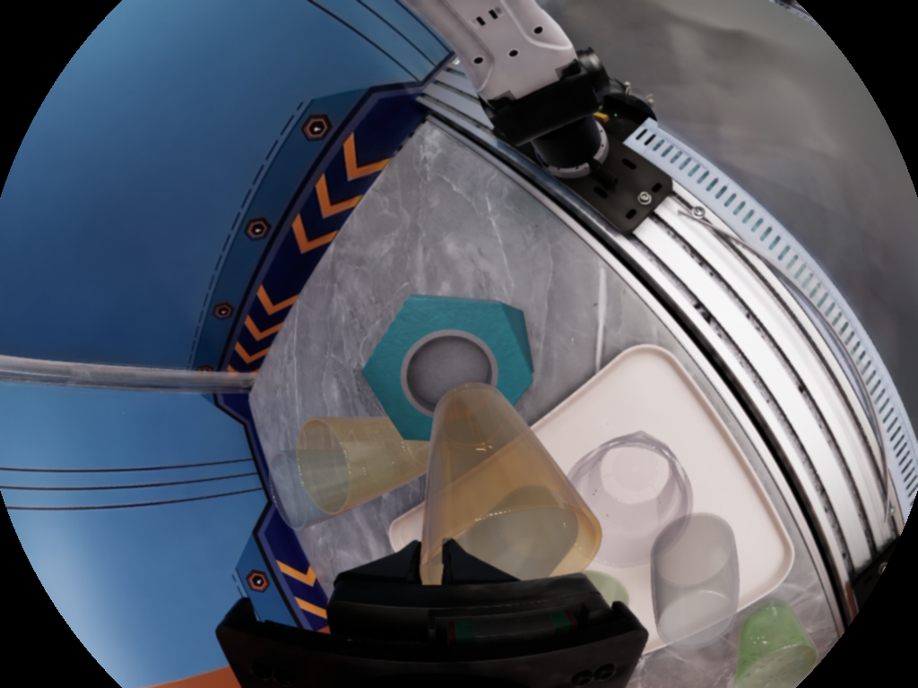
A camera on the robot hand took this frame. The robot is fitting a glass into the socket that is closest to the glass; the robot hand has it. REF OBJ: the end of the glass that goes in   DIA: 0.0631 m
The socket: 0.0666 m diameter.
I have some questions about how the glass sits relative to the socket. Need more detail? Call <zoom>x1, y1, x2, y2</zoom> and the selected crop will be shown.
<zoom>320, 250, 640, 570</zoom>
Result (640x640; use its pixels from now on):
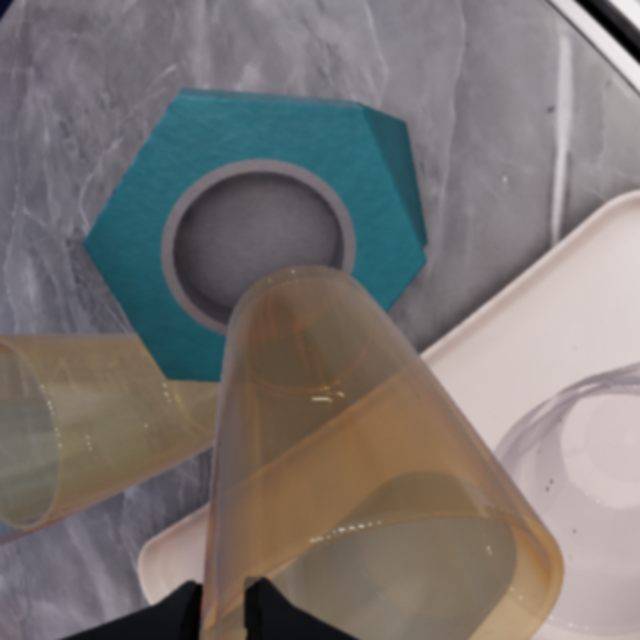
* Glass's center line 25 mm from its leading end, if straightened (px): [312, 365]
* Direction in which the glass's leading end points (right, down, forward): [-0.11, -0.30, 0.95]
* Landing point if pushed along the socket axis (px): [300, 319]
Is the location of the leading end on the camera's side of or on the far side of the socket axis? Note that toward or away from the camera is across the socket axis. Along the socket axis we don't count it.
Far side
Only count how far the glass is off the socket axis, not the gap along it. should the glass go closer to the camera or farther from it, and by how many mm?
closer to the camera, 31.9 mm
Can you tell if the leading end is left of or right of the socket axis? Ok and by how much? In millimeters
9.9 mm right
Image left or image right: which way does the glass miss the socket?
Image right
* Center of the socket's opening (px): [259, 254]
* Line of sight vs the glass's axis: 31 degrees
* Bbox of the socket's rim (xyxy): [173, 171, 343, 330]
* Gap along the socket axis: 10.8 mm
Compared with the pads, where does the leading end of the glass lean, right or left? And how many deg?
3 degrees left
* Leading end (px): [303, 332]
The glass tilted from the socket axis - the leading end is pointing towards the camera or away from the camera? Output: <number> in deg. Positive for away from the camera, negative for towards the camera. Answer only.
-2
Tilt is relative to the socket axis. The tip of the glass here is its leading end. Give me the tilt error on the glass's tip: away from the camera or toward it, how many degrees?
Toward the camera, 2°
